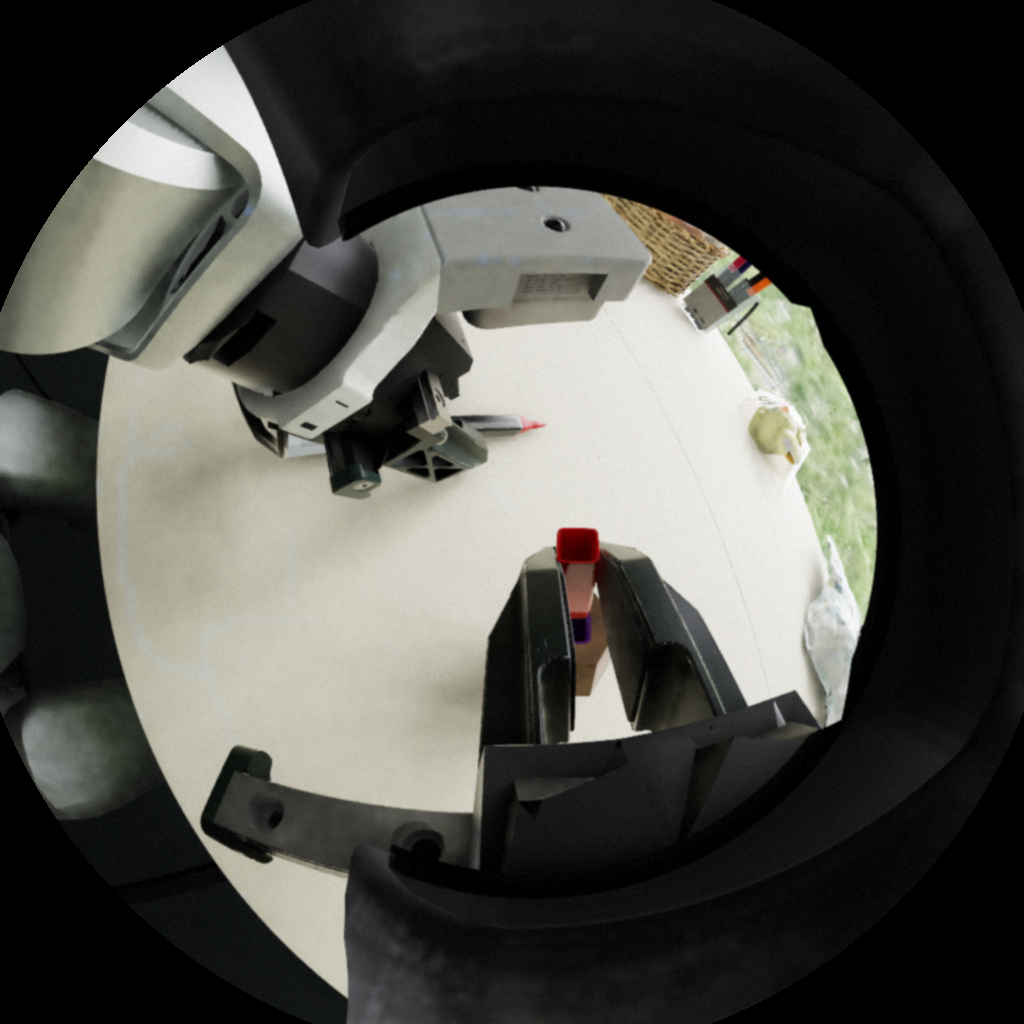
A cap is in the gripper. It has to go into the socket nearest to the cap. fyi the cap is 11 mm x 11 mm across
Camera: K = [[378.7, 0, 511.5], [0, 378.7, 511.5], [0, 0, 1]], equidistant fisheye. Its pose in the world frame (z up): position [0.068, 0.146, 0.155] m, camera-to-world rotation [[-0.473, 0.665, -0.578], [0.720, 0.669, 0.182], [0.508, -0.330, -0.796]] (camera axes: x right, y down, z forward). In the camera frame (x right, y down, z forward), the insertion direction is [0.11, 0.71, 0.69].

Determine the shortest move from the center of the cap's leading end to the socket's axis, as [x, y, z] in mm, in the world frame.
[-1.6, -0.6, -0.6]
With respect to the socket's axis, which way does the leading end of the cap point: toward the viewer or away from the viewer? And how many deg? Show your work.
If it were straight, the cap would be seen about 31° from end-on
It's seen about 26° from end-on
Its back end leans 31 - 26 = 5° toward the viewer, so its leading end points away from the viewer
Answer: away, 5°
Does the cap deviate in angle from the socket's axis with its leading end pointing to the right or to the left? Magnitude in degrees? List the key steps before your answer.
Leading end at (572, 605)
30 mm back along its center line: (576, 555)
If it were straight, that would be at (574, 546)
The difference has a component of 2.9 px to the right
At about 3.8 px/mm, that's 2.9 / 3.8 = 0.8 mm
Its back end leans asin(0.8 / 30) = 2° that way, so its leading end points to the left
Answer: left, 2°
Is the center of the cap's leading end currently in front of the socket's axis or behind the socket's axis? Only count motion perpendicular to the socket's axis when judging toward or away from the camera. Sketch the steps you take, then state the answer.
Leading end at (572, 605), socket at (571, 626)
Gap along the axis ≈ 18.0 mm
Pushed straight in, it lands at (571, 630)
Its miss has a component of 4.3 px toward the viewer
Scale that way ≈ 2.38 px/mm
Offset = 4.3 / 2.38 = 1.8 mm
Answer: in front
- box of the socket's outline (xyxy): [553, 611, 588, 641]
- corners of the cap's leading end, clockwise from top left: (557, 591), (587, 592), (588, 619), (556, 619)
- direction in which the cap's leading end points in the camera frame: [0.10, 0.64, 0.76]
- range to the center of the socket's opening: 14.2 cm
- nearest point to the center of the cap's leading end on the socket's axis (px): (572, 600)
